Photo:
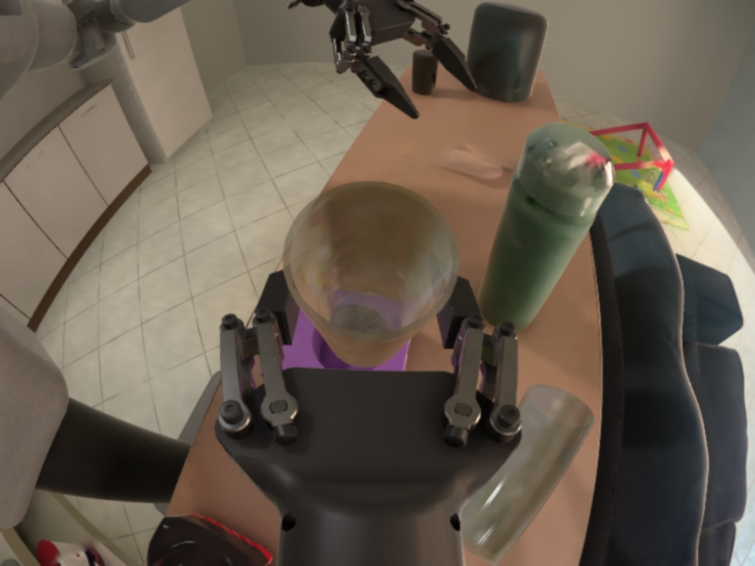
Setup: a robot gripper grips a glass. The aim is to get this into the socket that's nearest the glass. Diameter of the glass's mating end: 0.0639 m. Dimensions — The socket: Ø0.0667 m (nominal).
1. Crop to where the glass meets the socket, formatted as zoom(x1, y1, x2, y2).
zoom(250, 150, 540, 440)
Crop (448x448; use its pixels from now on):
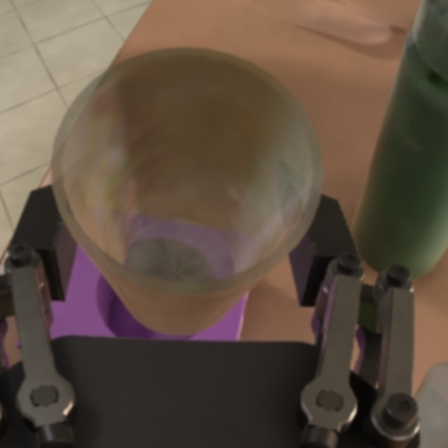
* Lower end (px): (178, 275)
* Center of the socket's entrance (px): (156, 290)
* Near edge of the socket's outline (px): (166, 348)
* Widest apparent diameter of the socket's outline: 122 px
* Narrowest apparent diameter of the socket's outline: 110 px
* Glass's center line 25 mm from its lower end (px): (179, 263)
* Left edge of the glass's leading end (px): (118, 285)
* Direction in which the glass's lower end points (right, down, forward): [-0.05, 0.36, 0.93]
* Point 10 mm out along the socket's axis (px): (154, 282)
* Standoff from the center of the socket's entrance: 20.3 mm
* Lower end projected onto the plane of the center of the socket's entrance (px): (180, 292)
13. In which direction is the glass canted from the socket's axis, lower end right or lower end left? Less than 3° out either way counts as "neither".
neither
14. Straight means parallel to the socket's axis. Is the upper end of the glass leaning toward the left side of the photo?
No
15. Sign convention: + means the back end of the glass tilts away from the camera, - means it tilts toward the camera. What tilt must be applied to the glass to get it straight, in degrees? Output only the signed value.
+14
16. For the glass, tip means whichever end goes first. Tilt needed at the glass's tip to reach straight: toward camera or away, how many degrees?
Toward, 14°
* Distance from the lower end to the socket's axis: 13.4 mm
